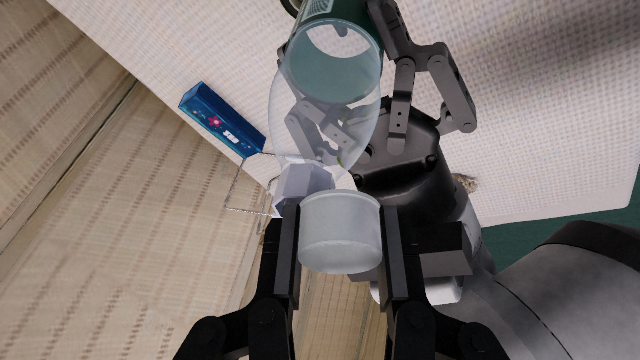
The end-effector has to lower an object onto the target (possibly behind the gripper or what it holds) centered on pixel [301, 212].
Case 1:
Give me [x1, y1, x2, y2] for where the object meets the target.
[220, 70, 460, 310]
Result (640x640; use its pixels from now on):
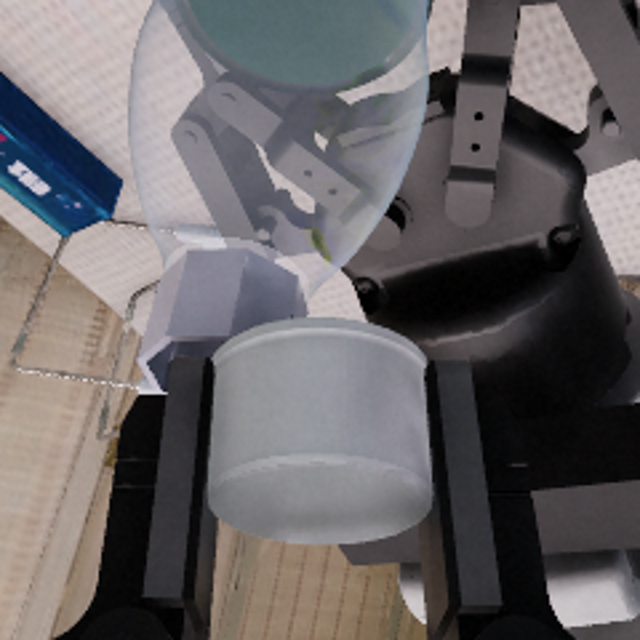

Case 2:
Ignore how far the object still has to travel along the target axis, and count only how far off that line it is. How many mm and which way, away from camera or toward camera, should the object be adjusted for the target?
11.7 mm away from the camera.

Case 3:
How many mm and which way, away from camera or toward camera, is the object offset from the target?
11.7 mm toward the camera.

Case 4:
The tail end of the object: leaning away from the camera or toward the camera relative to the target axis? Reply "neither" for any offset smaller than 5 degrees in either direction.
neither

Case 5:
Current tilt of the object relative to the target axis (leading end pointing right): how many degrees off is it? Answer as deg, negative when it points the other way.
-7.3

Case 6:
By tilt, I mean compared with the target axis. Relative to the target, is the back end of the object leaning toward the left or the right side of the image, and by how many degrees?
Toward the right side, 7.3 degrees

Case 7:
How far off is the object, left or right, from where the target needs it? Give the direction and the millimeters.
16.1 mm right

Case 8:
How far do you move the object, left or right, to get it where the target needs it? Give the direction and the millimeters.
16.1 mm left
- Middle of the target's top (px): (216, 379)
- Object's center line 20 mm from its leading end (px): (319, 499)
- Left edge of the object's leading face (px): (208, 368)
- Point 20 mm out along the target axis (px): (192, 490)
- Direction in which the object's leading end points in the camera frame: [0.03, -0.82, 0.56]
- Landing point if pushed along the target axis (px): (320, 361)
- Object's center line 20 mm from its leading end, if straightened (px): (301, 496)
